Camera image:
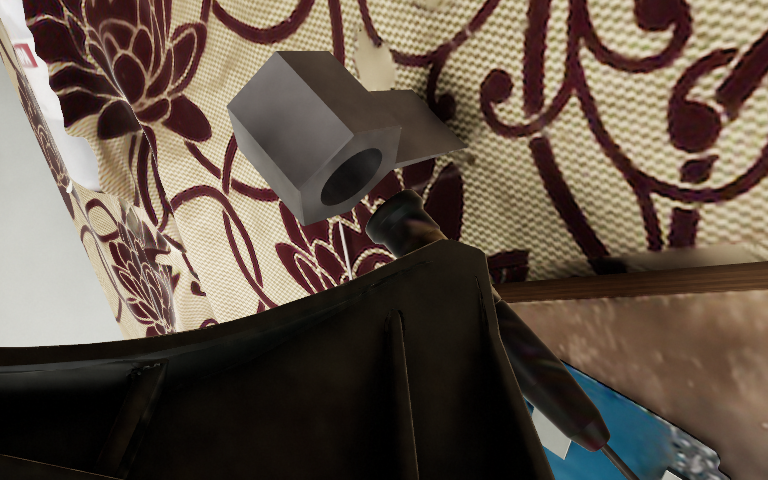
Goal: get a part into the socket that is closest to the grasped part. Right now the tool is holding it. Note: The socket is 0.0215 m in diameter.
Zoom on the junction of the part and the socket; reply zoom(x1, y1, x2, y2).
zoom(250, 90, 620, 460)
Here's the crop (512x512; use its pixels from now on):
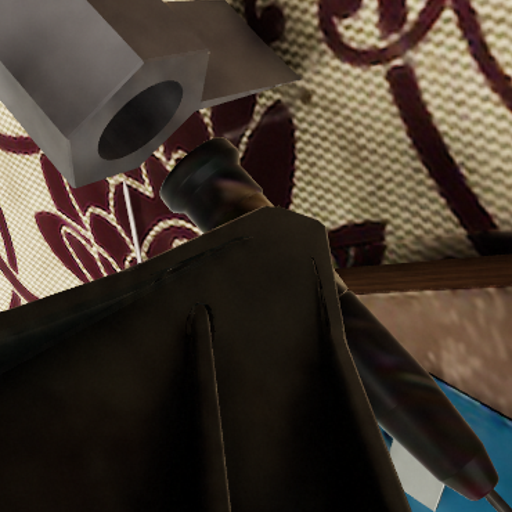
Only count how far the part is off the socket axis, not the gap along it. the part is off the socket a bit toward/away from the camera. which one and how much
away, 4 mm
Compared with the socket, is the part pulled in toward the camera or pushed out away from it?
Pushed out
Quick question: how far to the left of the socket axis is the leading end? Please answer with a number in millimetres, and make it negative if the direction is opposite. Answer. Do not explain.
-1
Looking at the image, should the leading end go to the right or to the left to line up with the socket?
left
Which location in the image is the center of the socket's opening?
(141, 121)
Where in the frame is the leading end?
(192, 167)
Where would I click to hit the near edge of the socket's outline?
(125, 104)
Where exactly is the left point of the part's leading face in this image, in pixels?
(159, 197)
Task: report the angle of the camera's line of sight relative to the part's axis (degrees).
72
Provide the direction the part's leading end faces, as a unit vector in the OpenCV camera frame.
[-0.64, -0.72, 0.28]
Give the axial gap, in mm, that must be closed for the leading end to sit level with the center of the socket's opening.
13 mm
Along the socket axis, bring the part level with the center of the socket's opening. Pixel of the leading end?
(152, 122)
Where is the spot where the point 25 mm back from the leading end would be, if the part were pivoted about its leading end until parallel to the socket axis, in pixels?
(276, 259)
